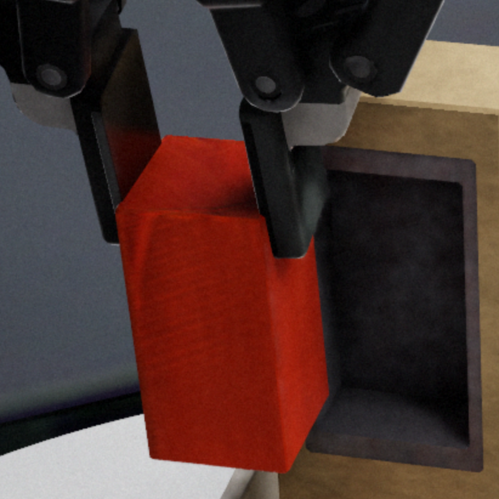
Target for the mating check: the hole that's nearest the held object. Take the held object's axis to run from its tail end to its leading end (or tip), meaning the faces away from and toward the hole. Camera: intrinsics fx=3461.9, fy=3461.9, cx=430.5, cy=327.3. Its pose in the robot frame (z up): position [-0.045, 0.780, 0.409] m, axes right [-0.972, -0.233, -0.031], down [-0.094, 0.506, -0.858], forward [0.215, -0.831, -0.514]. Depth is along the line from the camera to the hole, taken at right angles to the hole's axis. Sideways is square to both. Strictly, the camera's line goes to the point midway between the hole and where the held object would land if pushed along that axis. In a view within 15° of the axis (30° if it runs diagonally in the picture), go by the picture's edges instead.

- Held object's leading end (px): (248, 265)
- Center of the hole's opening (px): (387, 310)
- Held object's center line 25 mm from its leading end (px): (208, 334)
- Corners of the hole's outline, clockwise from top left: (301, 166), (462, 182), (469, 449), (316, 431)
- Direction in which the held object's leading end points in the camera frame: [0.26, -0.54, 0.80]
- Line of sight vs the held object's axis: 37°
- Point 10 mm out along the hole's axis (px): (373, 336)
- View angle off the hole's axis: 34°
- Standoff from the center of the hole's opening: 3 mm
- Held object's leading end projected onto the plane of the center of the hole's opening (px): (253, 258)
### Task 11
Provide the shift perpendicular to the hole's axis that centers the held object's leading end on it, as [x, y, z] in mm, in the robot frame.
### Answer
[-26.8, 0.6, -8.6]
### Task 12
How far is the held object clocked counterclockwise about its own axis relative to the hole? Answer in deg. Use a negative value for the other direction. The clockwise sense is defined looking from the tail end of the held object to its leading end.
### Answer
2
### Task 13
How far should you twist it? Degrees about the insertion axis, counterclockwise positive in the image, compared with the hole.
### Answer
-2
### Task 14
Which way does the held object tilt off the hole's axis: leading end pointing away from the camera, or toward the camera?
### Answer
Toward
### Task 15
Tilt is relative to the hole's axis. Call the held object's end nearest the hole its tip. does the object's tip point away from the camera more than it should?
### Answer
no
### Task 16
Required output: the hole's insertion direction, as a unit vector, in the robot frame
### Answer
[-0.02, -1.00, 0.00]
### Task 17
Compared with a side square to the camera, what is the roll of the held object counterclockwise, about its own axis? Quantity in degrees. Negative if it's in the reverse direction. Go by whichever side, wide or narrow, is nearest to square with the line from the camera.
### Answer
31
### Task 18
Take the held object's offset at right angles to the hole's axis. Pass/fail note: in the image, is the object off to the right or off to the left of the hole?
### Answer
Off to the left
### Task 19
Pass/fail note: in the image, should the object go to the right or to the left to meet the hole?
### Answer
To the right
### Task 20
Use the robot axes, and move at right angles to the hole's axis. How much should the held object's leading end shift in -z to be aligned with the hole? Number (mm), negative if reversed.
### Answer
9
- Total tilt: 3°
